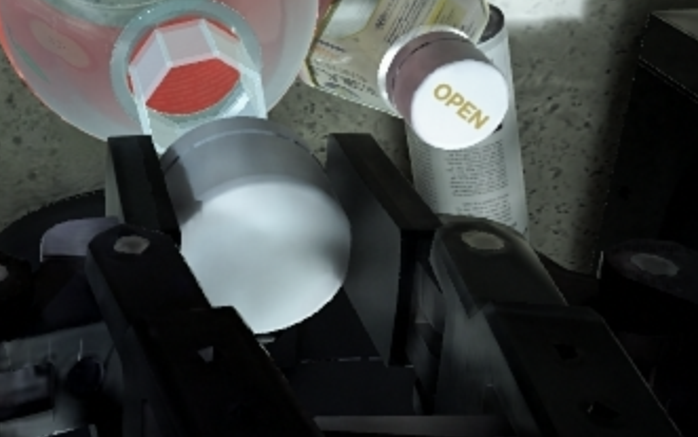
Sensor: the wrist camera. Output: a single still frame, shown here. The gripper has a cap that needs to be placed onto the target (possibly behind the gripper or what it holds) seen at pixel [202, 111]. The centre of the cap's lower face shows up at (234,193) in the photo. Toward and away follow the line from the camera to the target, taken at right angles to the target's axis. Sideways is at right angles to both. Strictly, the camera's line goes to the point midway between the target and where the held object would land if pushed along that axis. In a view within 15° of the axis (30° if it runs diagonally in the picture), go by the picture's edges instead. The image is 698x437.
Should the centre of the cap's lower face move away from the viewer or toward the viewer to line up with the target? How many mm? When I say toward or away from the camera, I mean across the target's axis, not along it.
5.8 mm toward
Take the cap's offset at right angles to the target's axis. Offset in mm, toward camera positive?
-5.8 mm
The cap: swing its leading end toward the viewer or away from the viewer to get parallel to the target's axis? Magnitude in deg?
1 deg away
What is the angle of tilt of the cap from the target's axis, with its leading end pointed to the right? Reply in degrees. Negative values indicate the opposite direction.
0
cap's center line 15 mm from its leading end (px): (253,242)
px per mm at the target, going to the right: 5.2
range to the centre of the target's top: 19.2 cm
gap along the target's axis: 21.4 mm
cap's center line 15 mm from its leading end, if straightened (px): (253,241)
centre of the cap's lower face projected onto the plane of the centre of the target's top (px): (212,136)
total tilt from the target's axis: 1 deg
